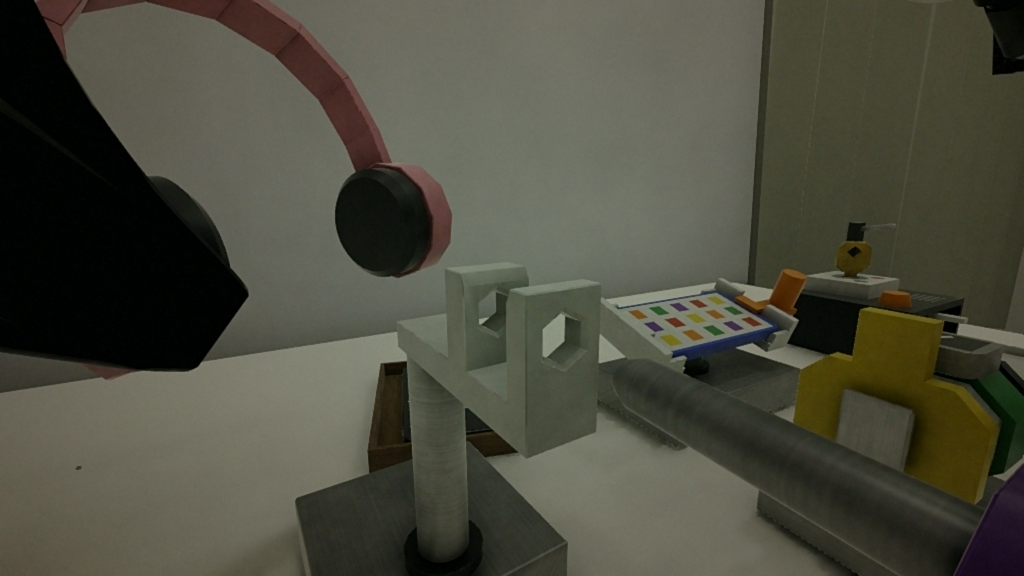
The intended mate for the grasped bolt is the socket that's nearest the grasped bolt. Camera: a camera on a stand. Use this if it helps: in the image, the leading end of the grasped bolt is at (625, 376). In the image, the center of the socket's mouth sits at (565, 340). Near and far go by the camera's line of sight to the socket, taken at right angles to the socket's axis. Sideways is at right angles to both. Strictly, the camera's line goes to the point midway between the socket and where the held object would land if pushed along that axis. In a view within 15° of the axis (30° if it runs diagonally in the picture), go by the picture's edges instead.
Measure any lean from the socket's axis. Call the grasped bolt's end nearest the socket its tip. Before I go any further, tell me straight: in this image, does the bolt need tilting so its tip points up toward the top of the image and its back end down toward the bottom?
No
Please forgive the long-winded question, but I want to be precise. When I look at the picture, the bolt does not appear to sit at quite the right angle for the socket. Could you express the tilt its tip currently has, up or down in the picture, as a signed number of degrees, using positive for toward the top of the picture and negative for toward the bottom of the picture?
+3°
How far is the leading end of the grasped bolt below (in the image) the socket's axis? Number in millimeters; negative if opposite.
1.5
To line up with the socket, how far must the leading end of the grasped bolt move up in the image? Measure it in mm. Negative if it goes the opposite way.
1.5
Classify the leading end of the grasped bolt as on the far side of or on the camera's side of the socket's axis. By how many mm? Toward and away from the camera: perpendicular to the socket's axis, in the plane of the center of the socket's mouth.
Camera's side, 2.9 mm
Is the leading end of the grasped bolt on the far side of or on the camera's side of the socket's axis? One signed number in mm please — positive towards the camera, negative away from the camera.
2.9
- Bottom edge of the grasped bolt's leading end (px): (616, 397)
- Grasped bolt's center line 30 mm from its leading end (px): (859, 500)
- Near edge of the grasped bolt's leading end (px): (611, 370)
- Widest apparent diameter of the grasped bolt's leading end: 45 px
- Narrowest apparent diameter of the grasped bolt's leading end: 30 px
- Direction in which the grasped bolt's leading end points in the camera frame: [-0.50, -0.21, 0.84]
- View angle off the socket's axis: 43 deg
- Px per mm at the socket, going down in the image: 5.3
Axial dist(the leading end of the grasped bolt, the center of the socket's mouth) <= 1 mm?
No
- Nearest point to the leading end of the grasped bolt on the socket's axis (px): (641, 372)
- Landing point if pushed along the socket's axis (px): (551, 343)
